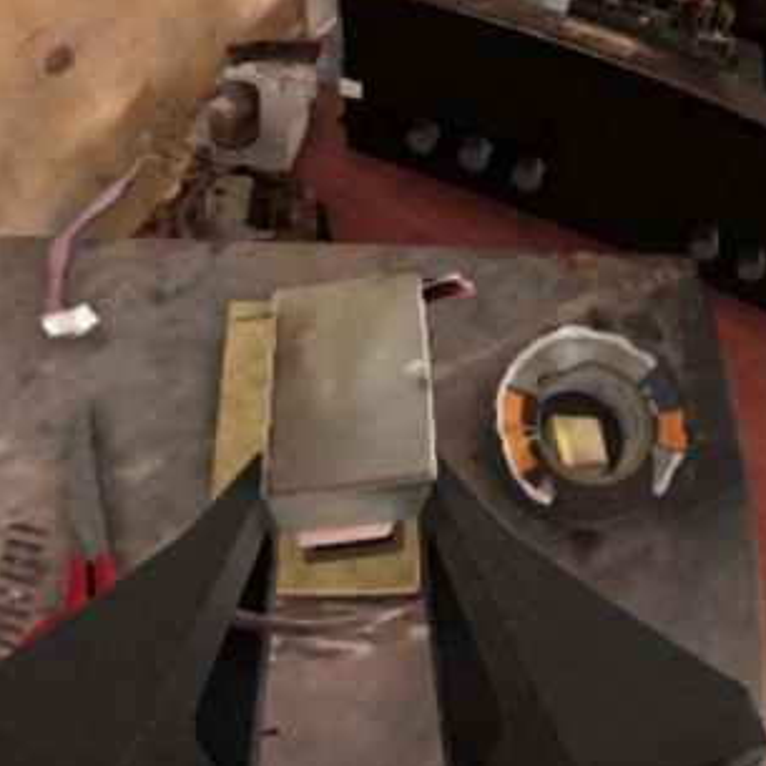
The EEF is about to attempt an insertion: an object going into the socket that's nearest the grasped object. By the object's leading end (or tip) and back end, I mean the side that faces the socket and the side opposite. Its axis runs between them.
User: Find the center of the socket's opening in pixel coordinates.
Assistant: [353, 482]

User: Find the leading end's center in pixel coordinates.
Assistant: [344, 470]

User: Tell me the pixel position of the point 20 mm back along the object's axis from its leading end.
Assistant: [342, 441]

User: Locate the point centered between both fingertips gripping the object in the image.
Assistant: [348, 474]

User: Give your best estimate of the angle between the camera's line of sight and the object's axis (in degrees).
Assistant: 18

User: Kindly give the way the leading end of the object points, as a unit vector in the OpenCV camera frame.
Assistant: [0.00, 0.62, 0.79]

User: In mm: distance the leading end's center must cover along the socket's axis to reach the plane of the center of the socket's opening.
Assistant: Unclear from nearly end-on: roughly 11 to 29 mm. A look from the side would settle it.

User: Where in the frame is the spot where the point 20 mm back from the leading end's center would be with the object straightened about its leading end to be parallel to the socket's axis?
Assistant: [343, 444]

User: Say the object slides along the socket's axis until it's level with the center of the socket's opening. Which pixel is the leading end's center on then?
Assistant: [345, 494]

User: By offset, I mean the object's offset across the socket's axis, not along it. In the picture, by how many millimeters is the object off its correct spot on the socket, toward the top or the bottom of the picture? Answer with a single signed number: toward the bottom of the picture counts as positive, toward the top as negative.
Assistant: +3.3 mm
